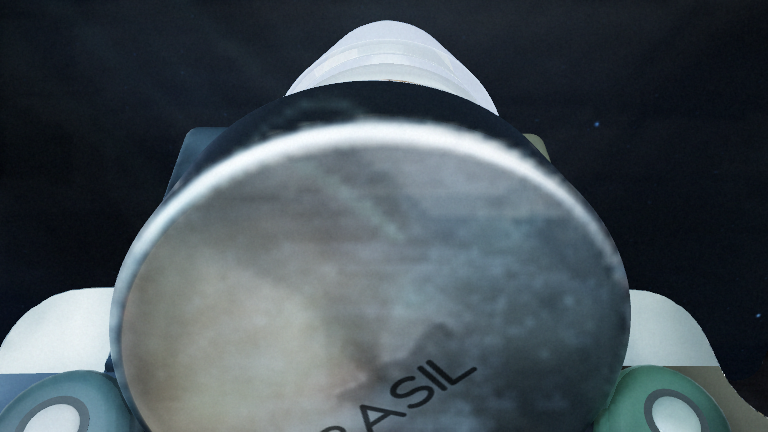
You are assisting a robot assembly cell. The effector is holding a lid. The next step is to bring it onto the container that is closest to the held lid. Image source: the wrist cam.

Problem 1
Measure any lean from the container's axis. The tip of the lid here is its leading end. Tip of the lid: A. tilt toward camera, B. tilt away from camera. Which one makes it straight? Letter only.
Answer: B
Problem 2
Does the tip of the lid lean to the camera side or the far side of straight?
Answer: It leans to the camera side, by 3°.
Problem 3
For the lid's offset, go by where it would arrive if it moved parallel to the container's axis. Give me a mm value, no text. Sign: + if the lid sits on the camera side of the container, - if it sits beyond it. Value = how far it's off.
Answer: -1
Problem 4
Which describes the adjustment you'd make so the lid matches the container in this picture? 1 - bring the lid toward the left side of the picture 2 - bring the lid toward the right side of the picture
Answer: 2
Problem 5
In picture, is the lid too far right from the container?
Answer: No
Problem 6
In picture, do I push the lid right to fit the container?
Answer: Yes
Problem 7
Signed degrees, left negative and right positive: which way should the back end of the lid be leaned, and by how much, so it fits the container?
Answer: -3°
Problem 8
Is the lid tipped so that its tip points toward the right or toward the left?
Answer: Its tip points toward the left.
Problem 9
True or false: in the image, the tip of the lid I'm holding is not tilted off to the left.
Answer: False
